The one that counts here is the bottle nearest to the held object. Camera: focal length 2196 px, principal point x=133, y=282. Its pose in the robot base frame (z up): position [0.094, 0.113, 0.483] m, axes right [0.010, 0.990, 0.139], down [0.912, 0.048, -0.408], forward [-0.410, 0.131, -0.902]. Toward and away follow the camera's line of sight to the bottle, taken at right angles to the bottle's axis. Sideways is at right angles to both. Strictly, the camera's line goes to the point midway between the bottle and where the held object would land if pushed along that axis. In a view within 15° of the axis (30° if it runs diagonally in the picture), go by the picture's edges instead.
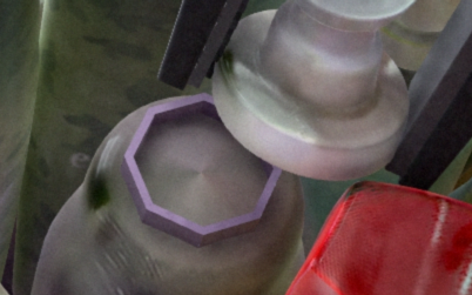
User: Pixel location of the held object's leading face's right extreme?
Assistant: x=398, y=149
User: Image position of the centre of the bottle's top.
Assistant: x=203, y=162
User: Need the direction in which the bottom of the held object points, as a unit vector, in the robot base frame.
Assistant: [0.32, -0.12, -0.94]
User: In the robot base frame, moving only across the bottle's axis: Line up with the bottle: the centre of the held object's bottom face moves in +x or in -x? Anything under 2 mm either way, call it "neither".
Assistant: -x
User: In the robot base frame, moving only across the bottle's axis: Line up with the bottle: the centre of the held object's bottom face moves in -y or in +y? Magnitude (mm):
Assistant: 12 mm -y
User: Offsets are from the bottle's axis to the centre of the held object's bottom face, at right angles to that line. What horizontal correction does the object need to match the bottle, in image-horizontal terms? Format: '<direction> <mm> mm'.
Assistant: left 12 mm
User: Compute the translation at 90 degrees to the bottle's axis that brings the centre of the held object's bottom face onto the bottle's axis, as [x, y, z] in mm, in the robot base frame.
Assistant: [-2.5, -12.1, 0.0]
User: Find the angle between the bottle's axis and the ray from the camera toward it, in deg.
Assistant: 29.1
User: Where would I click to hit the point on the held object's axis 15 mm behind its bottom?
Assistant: x=335, y=40
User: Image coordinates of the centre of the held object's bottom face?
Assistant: x=305, y=112
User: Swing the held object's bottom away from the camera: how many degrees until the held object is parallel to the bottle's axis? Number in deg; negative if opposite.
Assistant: +20.2
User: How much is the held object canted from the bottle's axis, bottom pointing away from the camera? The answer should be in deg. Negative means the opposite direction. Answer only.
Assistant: -20.2
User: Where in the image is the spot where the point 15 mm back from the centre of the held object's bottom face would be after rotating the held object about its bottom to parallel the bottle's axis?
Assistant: x=326, y=64
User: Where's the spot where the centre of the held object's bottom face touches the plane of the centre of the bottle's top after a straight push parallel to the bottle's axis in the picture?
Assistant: x=275, y=179
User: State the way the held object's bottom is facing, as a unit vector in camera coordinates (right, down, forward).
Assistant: [-0.25, 0.67, 0.70]
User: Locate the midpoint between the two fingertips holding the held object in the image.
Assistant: x=311, y=83
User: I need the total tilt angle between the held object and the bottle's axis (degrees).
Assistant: 20.2
